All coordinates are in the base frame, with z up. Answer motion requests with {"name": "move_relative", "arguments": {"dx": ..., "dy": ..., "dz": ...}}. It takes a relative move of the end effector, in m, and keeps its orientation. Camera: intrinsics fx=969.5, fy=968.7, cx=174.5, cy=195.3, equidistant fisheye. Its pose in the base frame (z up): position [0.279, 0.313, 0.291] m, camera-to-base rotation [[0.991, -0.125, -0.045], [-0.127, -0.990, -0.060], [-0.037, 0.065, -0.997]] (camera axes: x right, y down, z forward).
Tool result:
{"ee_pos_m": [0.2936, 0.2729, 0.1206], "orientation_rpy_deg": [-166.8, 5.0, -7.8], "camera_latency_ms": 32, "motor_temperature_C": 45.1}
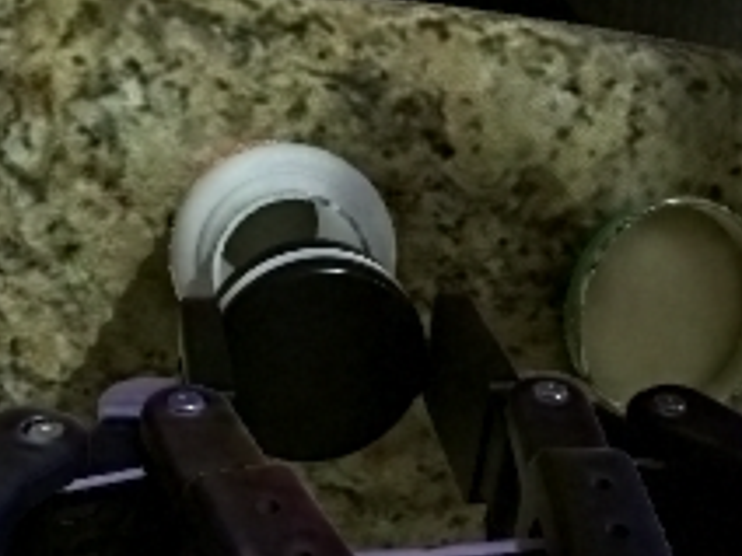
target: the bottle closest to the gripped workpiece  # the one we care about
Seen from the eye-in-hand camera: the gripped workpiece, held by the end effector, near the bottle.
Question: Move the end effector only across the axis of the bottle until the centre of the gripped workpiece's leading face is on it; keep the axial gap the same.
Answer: {"name": "move_relative", "arguments": {"dx": -0.0005, "dy": 0.0113, "dz": 0.0000}}
